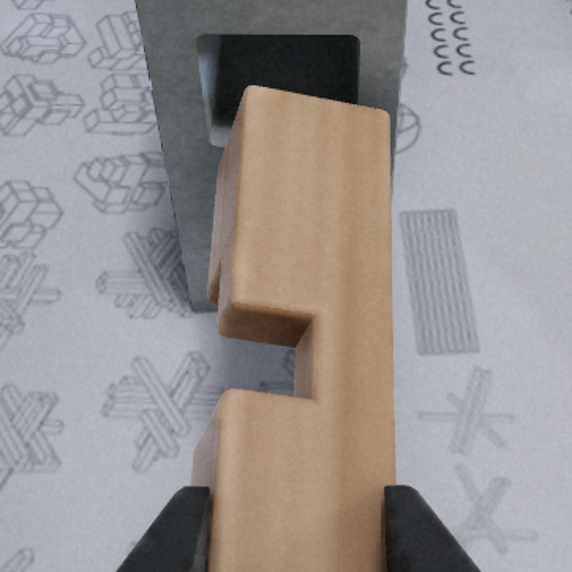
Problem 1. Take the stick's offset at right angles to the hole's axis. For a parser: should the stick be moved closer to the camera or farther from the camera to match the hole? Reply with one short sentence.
It should be moved closer to the camera.
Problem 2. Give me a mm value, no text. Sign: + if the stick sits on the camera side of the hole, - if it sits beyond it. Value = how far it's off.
-3.9
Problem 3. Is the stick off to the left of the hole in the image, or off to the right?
It's off to the right.
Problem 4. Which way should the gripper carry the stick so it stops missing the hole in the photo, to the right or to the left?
It should carry it to the left.
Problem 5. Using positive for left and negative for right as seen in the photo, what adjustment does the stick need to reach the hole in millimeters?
+3.0 mm
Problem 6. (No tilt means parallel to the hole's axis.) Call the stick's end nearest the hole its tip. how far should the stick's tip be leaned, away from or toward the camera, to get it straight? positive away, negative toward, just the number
+5°
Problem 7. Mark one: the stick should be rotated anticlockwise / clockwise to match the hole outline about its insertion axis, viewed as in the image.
anticlockwise
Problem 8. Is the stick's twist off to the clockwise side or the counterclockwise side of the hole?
clockwise
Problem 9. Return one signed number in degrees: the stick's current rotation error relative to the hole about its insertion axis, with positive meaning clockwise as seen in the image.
16
